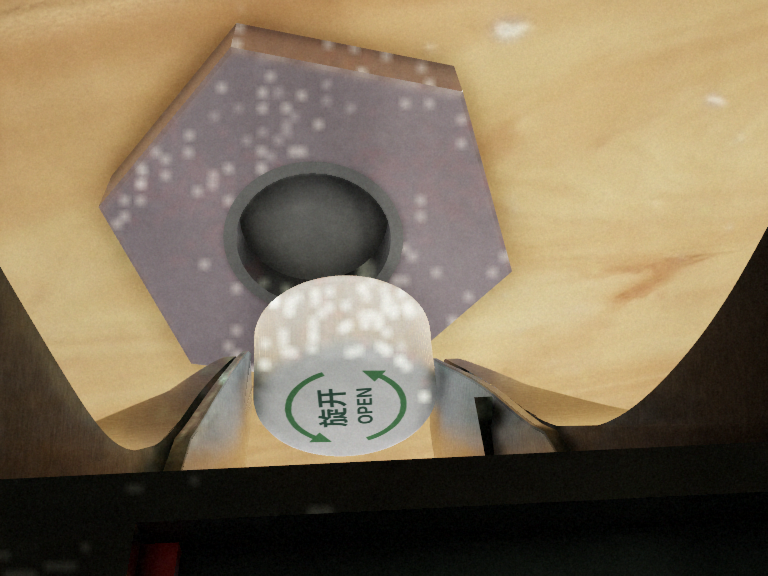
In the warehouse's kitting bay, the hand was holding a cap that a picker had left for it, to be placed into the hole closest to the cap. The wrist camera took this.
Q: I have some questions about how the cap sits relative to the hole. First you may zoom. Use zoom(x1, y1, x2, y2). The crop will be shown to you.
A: zoom(150, 10, 590, 450)
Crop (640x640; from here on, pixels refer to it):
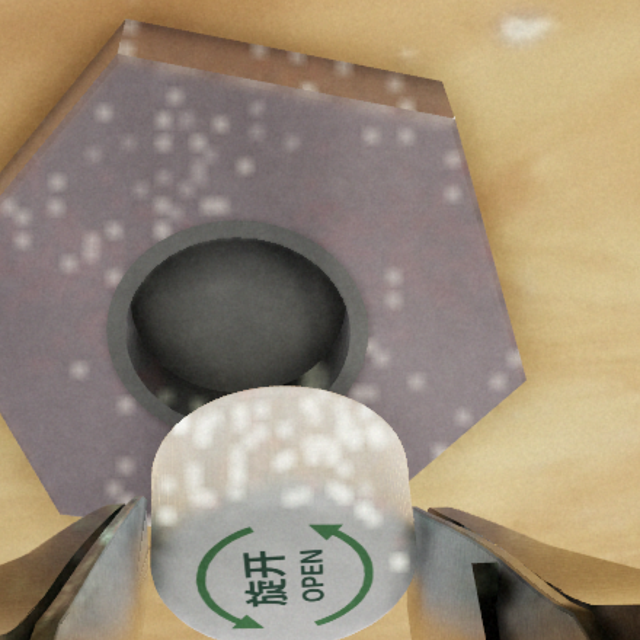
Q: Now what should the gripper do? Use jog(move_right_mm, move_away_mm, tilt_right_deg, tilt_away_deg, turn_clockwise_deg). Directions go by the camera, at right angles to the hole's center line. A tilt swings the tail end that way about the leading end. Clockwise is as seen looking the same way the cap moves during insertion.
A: jog(-5.2, 0.7, -1, -9, 0)
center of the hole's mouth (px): [238, 337]
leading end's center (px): [280, 477]
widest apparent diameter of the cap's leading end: 255 px
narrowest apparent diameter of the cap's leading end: 172 px
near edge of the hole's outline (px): [236, 237]
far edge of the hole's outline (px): [240, 427]
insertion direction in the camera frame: [-0.06, -0.58, 0.81]
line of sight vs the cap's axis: 48 degrees
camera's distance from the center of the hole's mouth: 17.7 cm
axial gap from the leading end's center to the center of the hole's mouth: 32.4 mm
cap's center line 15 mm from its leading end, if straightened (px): [283, 563]
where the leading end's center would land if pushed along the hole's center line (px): [275, 333]
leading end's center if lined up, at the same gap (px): [236, 482]
